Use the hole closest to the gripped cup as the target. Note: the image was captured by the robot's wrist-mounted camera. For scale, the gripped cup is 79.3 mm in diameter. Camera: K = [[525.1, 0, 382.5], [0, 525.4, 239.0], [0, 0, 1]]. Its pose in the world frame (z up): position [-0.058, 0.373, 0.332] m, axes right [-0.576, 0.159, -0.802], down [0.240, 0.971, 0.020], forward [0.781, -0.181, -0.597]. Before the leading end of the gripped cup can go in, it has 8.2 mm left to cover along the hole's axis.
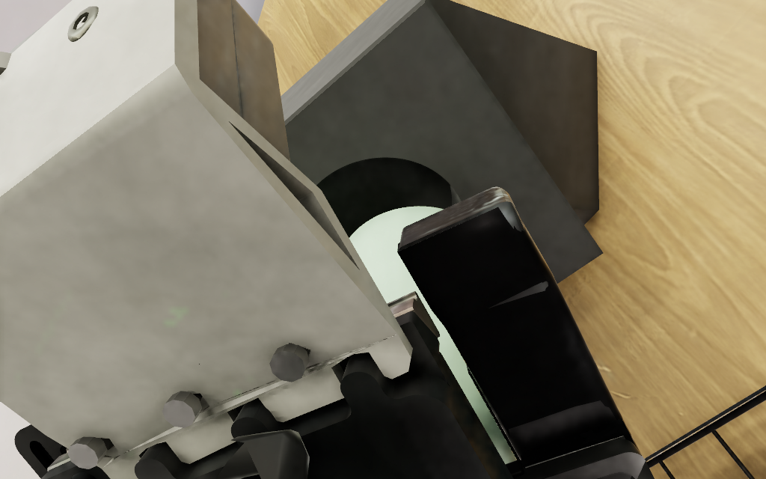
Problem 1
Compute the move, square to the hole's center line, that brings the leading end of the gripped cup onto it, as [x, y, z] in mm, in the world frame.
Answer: [-2.8, -15.0, 19.5]
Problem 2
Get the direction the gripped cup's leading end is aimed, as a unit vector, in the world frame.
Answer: [0.54, -0.65, -0.54]
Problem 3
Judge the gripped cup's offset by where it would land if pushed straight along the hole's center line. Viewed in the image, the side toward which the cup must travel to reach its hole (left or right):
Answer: Left
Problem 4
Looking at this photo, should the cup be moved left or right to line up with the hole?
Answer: It should be moved left.
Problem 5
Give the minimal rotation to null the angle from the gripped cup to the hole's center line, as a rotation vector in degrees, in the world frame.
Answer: [-5, -6, 3]
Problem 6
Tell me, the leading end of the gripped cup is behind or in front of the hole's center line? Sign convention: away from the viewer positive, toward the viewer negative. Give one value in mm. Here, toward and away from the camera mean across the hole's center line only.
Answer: 21.9
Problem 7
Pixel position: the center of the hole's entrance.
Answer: [382, 239]
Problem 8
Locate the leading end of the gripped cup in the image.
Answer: [418, 279]
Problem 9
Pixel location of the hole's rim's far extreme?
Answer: [401, 305]
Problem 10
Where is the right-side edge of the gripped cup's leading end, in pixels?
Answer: [502, 263]
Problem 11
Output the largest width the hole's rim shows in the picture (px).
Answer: 174
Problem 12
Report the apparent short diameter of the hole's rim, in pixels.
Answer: 150
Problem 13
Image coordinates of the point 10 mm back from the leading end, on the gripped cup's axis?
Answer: [419, 291]
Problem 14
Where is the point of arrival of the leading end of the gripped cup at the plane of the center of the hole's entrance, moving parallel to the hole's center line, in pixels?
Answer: [415, 269]
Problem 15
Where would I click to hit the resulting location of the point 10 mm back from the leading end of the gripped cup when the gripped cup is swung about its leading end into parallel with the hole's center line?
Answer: [422, 291]
